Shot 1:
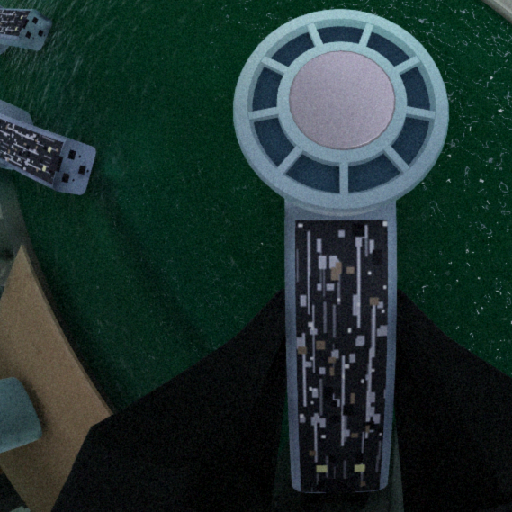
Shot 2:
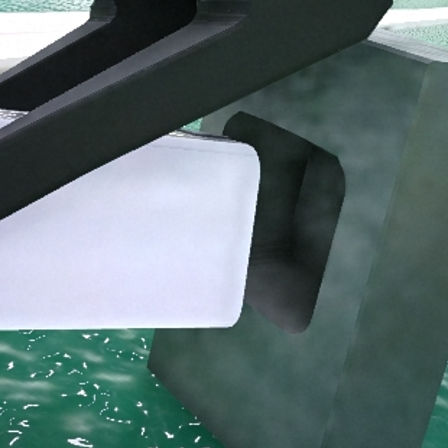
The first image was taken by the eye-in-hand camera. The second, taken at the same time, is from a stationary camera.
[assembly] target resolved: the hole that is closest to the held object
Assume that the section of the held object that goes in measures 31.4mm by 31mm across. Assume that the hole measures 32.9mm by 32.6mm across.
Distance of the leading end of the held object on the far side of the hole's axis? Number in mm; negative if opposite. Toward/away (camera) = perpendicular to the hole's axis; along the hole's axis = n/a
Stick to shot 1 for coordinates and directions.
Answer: 0.7
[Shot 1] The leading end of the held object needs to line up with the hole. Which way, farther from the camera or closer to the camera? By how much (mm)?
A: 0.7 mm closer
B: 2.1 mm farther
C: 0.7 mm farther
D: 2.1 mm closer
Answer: A
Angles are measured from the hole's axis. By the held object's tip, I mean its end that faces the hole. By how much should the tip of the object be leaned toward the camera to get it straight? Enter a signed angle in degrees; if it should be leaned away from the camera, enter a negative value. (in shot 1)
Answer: 4°
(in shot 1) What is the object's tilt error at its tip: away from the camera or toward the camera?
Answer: The tip is off by 4° away from the camera.
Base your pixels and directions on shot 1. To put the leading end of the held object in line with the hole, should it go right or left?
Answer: Left
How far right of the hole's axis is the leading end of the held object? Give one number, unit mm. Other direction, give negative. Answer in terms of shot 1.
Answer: 6.7
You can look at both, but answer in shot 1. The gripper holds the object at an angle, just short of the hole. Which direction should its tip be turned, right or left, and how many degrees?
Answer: Right, 12 degrees
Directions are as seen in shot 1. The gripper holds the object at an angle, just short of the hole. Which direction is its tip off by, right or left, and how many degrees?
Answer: Left, 12 degrees
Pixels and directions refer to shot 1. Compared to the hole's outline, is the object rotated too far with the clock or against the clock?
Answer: against
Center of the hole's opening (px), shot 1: (325, 486)
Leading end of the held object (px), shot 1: (339, 467)
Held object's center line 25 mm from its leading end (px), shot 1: (339, 412)
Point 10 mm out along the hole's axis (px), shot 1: (318, 466)
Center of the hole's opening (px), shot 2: (264, 217)
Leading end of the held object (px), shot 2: (210, 221)
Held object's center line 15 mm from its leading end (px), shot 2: (130, 217)
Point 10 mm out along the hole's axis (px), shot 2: (220, 219)
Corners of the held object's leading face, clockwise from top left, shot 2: (186, 126), (265, 145), (239, 335), (165, 283)
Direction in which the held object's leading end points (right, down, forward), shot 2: [0.88, 0.10, 0.46]
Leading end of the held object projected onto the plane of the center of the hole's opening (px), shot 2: (239, 219)
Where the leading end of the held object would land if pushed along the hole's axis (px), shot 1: (343, 480)
